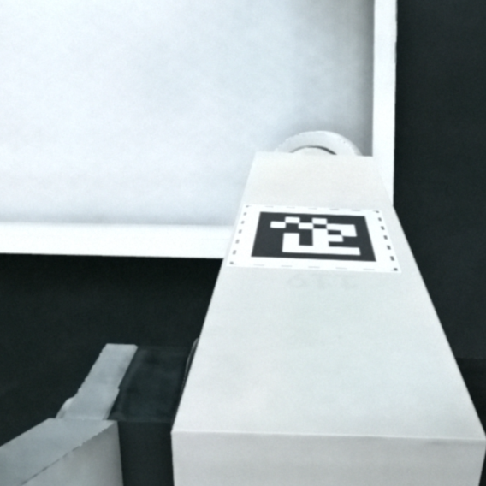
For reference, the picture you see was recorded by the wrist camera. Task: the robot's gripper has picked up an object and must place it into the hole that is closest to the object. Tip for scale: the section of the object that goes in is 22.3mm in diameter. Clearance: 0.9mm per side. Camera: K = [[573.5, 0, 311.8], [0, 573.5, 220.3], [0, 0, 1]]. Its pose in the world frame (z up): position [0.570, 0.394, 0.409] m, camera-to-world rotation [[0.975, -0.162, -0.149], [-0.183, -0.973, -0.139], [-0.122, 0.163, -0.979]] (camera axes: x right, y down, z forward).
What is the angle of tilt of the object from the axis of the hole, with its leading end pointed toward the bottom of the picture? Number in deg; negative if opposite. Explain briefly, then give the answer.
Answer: Leading end at (311, 178)
50 mm back along its center line: (313, 246)
If it were straight, that would be at (282, 199)
The difference has a component of 47.8 px toward the bottom of the picture
At about 4.41 px/mm, that's 47.8 / 4.41 = 10.8 mm
Its rear end leans asin(10.8 / 50) = 12° that way, so its leading end points toward the top of the picture
=> -12

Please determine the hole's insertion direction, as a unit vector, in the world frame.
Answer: [0.00, 0.00, -1.00]

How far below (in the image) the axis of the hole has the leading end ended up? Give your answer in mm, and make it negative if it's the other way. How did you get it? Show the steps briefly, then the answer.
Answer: Leading end at (311, 178), hole at (312, 183)
Gap along the axis ≈ 5.7 mm
Pushed straight in, it lands at (313, 177)
Its miss has a component of 6.4 px toward the top of the picture
Scale that way ≈ 3.15 px/mm
Offset = 6.4 / 3.15 = 2.0 mm
=> -2.0

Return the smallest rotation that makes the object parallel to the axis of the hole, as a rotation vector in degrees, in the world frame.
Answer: [-14, -5, 0]

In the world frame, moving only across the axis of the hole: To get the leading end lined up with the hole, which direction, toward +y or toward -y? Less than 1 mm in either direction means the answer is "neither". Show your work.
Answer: Move to the right ≈ -0.3 mm, along [0.98, -0.18, 0.00]
Move toward the bottom of the picture ≈ 2.0 mm, along [-0.18, -0.98, 0.00]
y: -0.3 × -0.18 + 2.0 × -0.98 = -1.9 mm
=> -y

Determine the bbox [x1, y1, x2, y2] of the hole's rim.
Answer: [274, 145, 350, 221]

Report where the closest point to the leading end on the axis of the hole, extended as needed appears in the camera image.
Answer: (310, 185)

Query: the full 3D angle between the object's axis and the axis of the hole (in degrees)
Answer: 15°
